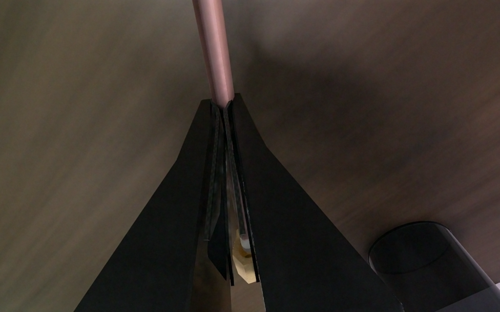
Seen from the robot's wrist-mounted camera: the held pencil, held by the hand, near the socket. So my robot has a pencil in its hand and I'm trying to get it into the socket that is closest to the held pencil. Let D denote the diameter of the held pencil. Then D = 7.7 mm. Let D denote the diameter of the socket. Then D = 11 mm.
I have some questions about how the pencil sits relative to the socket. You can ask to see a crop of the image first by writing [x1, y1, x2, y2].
[190, 180, 290, 280]
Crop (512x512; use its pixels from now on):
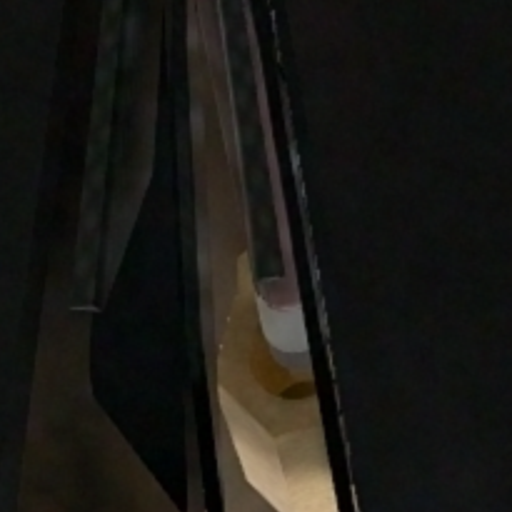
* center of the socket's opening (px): [294, 351]
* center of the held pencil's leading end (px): [299, 346]
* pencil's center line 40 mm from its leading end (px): [266, 148]
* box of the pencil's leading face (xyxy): [270, 318, 329, 374]
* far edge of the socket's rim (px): [285, 306]
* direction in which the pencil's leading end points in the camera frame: [0.08, 0.69, 0.72]
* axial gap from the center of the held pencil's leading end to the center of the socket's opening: 0.2 cm
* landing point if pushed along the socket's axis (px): [301, 353]
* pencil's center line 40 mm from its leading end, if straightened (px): [272, 206]
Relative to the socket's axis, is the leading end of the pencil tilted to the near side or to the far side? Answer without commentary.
near side
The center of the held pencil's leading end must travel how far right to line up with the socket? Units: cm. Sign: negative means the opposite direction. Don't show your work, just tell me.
-0.1
